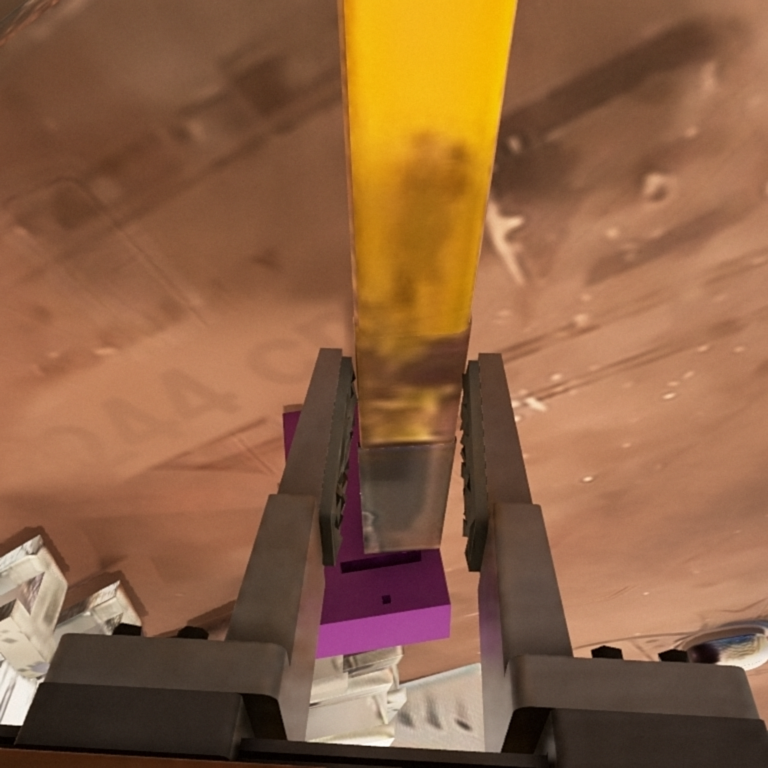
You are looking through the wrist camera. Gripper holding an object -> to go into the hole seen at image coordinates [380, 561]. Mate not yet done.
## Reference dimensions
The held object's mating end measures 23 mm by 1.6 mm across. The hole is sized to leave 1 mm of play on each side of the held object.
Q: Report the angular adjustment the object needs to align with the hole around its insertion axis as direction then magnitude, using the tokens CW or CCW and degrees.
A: CCW 4

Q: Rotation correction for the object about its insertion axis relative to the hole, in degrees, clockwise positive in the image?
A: -4

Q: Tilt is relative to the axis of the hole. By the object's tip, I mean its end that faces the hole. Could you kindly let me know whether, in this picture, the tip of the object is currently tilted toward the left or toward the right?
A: The tip is tilted toward the left.

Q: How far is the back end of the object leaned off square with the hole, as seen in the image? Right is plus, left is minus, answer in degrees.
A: 3°

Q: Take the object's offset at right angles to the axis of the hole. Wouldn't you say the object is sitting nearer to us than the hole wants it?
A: No

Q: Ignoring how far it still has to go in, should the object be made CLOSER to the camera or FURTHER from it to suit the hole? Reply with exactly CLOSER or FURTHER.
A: CLOSER

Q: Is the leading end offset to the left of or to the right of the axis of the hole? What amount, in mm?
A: 7 mm right

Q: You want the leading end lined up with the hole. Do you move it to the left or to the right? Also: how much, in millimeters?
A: 7 mm left

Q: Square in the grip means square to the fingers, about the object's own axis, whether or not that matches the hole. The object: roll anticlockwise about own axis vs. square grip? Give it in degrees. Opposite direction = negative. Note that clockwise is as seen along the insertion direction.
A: 7

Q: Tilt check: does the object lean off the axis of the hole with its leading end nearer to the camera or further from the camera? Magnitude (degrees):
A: 1° further

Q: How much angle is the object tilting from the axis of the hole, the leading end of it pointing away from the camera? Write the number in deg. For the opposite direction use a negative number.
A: 1
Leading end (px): [402, 548]
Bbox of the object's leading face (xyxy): [365, 543, 439, 554]
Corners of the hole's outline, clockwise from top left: [339, 562], [420, 549], [422, 561], [340, 573]
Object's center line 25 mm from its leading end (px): [403, 512]
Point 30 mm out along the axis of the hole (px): [374, 517]
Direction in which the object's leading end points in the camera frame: [0.00, 0.58, 0.81]
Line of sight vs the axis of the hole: 23°
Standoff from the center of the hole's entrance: 4 mm
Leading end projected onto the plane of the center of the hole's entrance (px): [402, 554]
